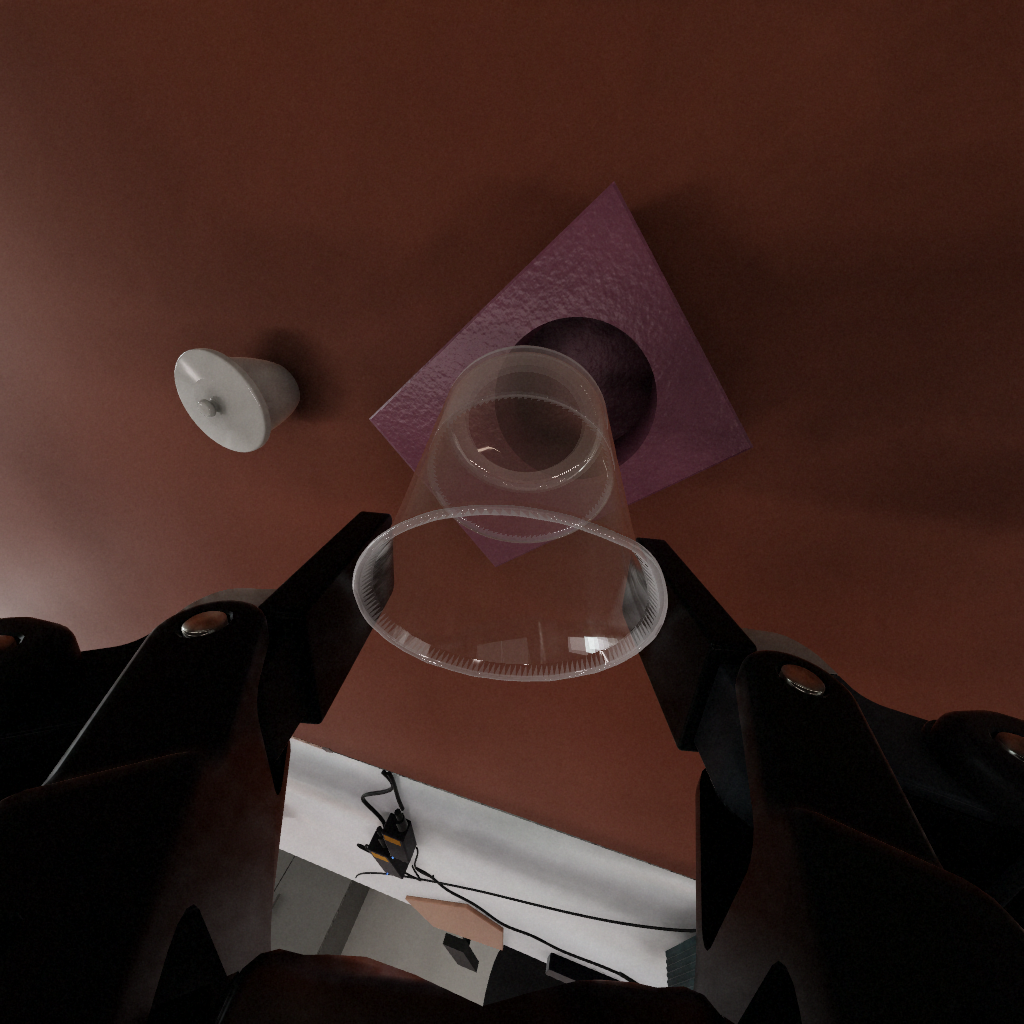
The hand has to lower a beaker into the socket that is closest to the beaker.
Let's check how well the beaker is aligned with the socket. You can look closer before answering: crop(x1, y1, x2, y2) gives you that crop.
crop(230, 170, 760, 700)
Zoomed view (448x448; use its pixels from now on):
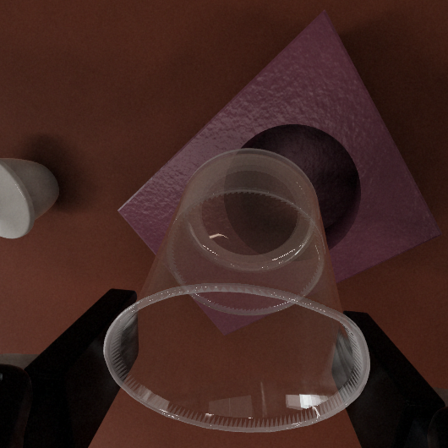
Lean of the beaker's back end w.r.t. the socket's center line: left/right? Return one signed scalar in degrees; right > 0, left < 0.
11
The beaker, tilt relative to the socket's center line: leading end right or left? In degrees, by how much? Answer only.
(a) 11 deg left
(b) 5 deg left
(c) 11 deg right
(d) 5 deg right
a
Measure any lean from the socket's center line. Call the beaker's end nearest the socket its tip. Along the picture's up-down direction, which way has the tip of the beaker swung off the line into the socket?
Upward
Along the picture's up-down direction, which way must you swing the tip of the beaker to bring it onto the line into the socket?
Downward
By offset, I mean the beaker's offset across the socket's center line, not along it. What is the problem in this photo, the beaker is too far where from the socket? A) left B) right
A
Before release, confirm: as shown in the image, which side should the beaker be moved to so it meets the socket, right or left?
Right
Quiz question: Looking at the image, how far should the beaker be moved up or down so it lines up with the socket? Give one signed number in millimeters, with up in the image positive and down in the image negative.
+4.5 mm
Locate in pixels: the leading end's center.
(249, 215)
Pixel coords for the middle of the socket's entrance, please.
(288, 200)
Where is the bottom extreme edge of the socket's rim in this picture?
(283, 261)
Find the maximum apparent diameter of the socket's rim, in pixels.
138
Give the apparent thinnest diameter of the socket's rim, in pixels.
135
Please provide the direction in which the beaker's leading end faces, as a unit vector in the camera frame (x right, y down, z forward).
[0.07, -0.69, 0.72]
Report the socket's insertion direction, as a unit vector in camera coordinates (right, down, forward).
[0.27, -0.51, 0.82]
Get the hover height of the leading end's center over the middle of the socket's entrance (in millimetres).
8.0
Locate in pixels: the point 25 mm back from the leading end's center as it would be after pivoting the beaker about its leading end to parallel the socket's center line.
(231, 239)
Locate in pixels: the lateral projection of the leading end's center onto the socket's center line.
(285, 206)
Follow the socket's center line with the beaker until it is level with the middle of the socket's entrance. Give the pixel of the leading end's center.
(253, 208)
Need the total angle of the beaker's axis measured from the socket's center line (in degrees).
16
